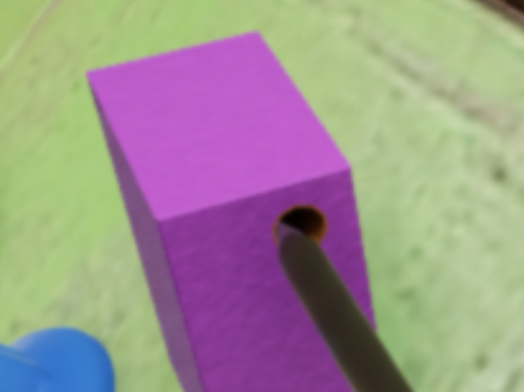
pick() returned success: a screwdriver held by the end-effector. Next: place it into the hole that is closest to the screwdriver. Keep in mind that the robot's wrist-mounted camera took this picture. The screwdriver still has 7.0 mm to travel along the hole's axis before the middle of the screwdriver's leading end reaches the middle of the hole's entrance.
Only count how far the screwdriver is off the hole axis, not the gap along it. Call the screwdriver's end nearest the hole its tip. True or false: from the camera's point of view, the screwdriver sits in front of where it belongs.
True
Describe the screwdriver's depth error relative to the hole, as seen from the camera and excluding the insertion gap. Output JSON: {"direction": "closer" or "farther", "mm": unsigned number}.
{"direction": "closer", "mm": 8.1}
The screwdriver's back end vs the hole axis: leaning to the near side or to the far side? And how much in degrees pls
1 deg to the near side
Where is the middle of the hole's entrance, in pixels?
(300, 229)
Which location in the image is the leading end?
(277, 219)
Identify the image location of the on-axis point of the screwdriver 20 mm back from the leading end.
(324, 297)
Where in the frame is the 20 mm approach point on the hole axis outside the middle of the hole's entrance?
(346, 305)
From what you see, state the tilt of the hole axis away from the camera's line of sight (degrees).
35
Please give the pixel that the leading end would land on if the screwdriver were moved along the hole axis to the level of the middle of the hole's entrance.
(262, 194)
